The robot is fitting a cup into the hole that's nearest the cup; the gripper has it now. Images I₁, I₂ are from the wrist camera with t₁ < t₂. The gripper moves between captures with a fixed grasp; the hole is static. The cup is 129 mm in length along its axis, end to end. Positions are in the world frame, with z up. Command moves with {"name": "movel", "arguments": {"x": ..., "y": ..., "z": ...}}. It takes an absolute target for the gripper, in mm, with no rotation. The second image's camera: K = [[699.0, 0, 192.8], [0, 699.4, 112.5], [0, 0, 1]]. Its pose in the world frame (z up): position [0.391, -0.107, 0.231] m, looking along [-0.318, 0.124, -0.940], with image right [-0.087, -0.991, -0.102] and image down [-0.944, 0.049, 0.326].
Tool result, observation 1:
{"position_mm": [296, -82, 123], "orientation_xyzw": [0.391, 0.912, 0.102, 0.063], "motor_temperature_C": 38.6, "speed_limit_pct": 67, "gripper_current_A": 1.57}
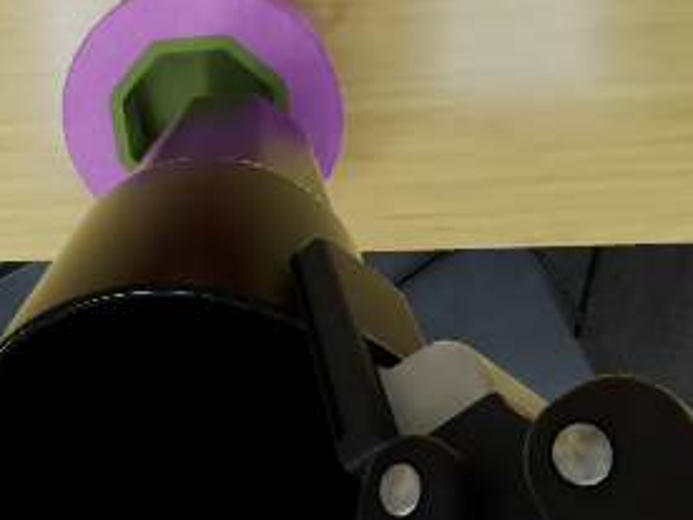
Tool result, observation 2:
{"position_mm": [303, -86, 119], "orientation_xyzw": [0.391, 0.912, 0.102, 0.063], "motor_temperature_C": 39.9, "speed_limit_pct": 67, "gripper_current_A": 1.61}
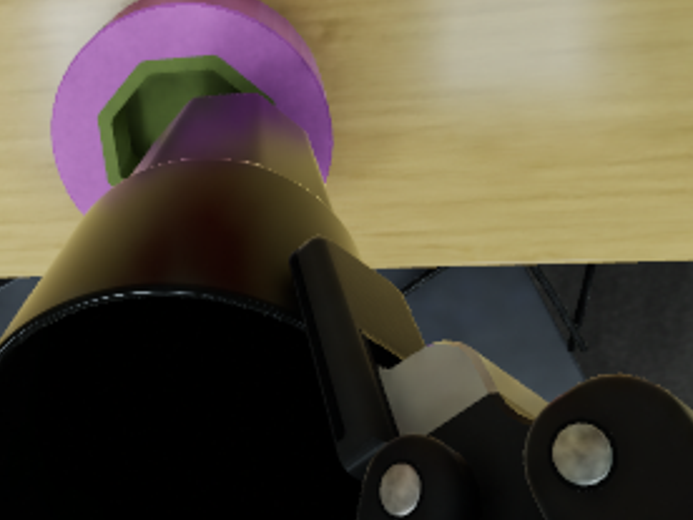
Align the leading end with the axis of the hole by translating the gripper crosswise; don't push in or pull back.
{"name": "movel", "arguments": {"x": 303, "y": -69, "z": 119}}
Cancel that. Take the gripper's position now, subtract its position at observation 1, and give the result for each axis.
[7, -4, -4]
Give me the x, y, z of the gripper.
[303, -86, 119]
